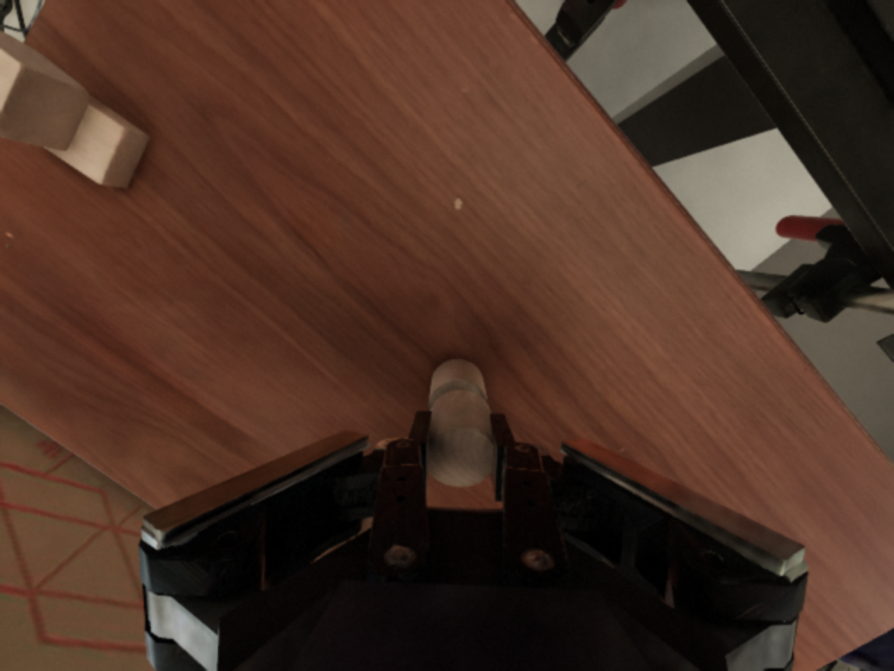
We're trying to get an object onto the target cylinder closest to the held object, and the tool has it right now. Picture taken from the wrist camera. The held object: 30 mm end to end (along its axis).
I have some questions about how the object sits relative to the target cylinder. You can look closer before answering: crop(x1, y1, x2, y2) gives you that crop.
crop(370, 340, 510, 480)
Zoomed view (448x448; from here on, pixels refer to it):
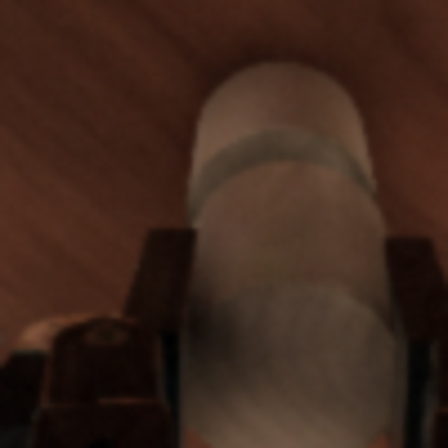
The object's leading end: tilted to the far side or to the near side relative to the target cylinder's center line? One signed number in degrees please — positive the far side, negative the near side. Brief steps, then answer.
If it were straight, the object would be seen about 29° from end-on
It's seen about 32° from end-on
Its rear end leans 32 - 29 = 3° to the far side, so its leading end points to the near side
=> -3
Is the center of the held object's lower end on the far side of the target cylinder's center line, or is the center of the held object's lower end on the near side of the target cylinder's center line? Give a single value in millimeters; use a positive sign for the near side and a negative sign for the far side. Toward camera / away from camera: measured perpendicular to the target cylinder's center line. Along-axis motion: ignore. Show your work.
Leading end at x=290, y=246, target cylinder at x=282, y=217
Gap along the axis ≈ 4.3 mm
Pushed straight on, it lands at x=289, y=231
Its miss has a component of 14.6 px to the far side
Scale that way ≈ 6.02 px/mm
Offset = 14.6 / 6.02 = 2.4 mm
=> -2.4
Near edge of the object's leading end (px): x=287, y=158
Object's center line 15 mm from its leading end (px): x=290, y=306
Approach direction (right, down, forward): [0.02, -0.28, 0.96]
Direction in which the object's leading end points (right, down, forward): [0.03, -0.34, 0.94]
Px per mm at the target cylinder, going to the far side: 6.0
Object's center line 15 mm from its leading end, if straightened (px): x=292, y=300
